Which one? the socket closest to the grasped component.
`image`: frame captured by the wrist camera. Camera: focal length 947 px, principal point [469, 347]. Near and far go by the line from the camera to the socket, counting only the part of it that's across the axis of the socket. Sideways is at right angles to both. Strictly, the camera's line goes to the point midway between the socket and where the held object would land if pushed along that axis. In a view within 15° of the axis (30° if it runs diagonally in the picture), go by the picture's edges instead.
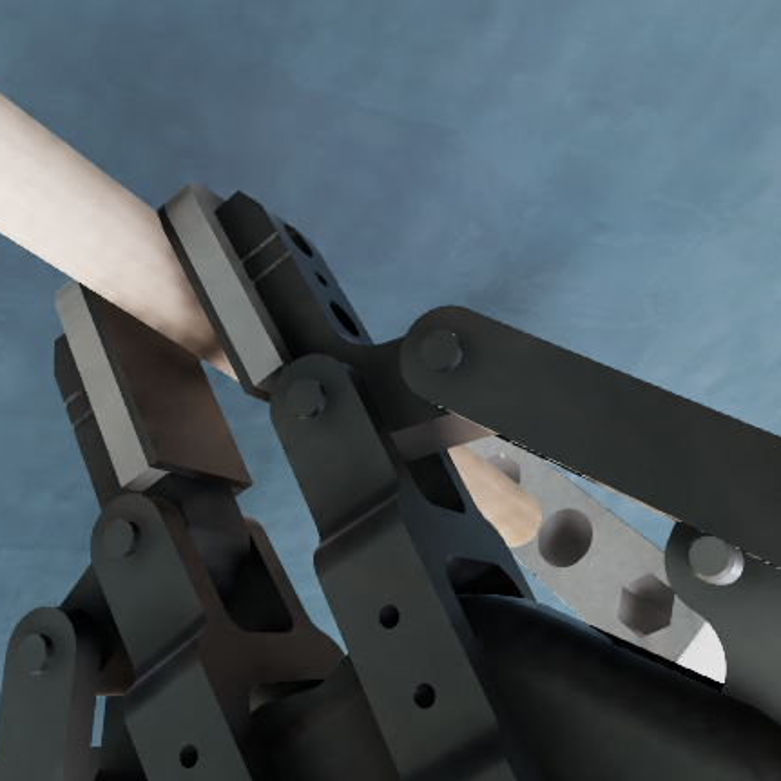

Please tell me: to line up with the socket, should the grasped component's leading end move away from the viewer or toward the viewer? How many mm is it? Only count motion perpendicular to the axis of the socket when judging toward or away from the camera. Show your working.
Leading end at [518, 521], socket at [564, 537]
Gap along the axis ≈ 29.7 mm
Pushed straight in, it lands at [571, 556]
Its miss has a component of 15.9 px toward the viewer
Scale that way ≈ 3.09 px/mm
Offset = 15.9 / 3.09 = 5.1 mm
=> away, 5.1 mm

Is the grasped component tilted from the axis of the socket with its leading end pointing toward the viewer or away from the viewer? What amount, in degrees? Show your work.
If it were straight, the grasped component would be seen about 36° from end-on
It's seen about 32° from end-on
Its rear end leans 36 - 32 = 4° toward the viewer, so its leading end points away from the viewer
=> away, 4°

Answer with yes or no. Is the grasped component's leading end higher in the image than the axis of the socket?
no
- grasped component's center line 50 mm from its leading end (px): [415, 451]
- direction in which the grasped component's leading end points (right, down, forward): [0.48, 0.44, 0.76]
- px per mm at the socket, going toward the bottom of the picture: 3.6
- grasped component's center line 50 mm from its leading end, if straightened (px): [404, 447]
